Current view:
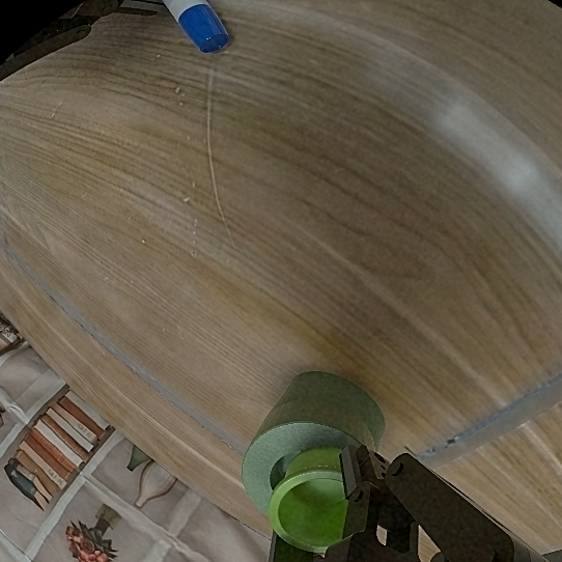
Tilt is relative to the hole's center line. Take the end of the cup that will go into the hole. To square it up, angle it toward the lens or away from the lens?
Toward the lens
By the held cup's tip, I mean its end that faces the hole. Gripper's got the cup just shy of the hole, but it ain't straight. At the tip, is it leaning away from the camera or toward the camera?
Away
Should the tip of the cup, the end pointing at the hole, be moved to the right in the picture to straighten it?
Yes
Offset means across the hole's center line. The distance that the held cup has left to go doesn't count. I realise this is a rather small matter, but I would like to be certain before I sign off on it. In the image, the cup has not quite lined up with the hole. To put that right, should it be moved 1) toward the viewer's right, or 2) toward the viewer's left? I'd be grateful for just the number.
2
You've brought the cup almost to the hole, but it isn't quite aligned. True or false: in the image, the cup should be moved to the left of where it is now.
True
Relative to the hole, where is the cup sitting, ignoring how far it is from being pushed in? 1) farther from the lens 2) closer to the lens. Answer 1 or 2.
2
